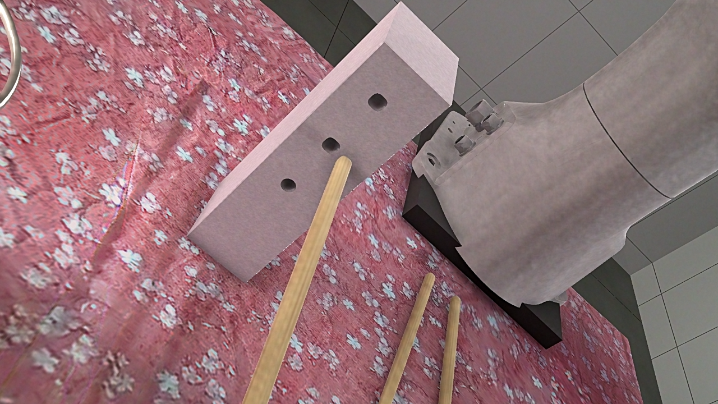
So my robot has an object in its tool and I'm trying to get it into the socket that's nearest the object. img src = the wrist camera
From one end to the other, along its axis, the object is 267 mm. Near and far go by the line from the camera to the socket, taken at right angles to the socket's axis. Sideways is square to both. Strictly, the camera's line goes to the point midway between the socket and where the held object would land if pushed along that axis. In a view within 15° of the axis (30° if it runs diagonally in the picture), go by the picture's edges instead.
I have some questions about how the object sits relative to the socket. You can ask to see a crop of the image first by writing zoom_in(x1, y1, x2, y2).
zoom_in(290, 100, 390, 200)
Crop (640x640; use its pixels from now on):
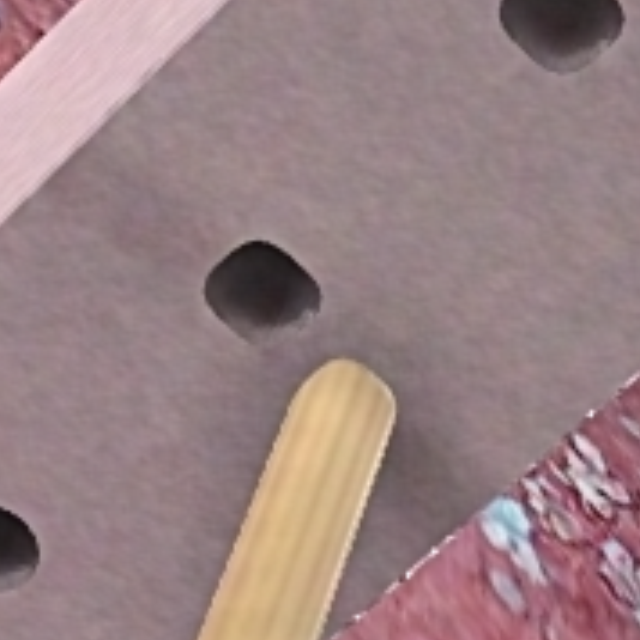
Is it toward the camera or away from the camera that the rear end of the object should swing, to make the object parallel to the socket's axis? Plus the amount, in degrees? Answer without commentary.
Away, 1°
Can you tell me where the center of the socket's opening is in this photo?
[262, 294]
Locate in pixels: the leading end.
[350, 391]
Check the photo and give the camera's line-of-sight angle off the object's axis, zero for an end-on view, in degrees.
30°
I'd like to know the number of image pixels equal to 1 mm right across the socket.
13.8
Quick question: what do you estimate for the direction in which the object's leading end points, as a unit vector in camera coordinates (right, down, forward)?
[0.16, -0.52, 0.84]
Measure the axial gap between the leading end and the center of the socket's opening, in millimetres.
4.0 mm
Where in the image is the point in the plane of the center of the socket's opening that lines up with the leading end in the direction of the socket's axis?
[360, 365]
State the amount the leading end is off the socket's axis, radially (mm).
8.9 mm
